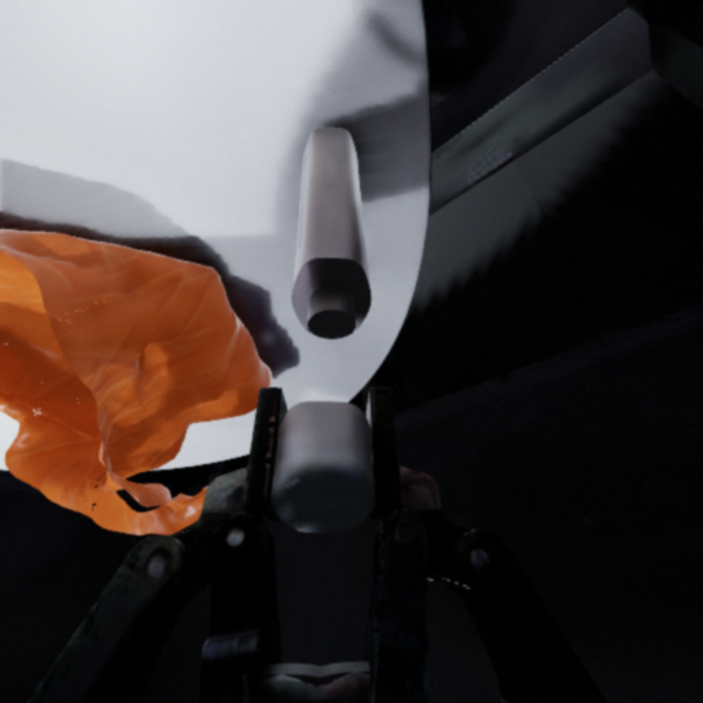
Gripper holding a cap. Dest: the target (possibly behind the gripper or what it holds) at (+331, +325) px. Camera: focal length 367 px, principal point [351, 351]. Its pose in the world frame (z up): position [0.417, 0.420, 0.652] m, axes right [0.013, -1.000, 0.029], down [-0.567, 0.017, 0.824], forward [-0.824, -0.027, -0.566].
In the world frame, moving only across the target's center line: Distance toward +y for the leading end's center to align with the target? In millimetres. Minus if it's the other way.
-2.3

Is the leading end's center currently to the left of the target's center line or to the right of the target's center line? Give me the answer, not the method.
left

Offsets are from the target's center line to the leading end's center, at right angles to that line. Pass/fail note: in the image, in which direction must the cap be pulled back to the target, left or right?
Right

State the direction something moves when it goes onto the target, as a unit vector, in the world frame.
[0.00, 0.00, -1.00]

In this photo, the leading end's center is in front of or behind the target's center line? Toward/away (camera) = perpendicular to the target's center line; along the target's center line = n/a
behind

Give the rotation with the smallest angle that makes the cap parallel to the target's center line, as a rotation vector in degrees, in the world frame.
[0, -10, 0]

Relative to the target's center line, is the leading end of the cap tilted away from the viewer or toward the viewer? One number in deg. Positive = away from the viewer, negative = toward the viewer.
10

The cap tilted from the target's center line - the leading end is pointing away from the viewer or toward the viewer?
away

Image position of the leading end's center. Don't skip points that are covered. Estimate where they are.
[325, 442]

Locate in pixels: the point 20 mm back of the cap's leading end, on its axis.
[323, 503]

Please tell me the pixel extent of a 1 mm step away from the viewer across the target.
1.7

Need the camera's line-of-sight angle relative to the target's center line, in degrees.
51°

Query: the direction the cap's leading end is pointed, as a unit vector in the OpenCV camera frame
[-0.02, -0.71, 0.70]

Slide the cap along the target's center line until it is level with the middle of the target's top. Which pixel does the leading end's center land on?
[326, 339]

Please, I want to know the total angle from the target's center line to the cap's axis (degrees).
10°
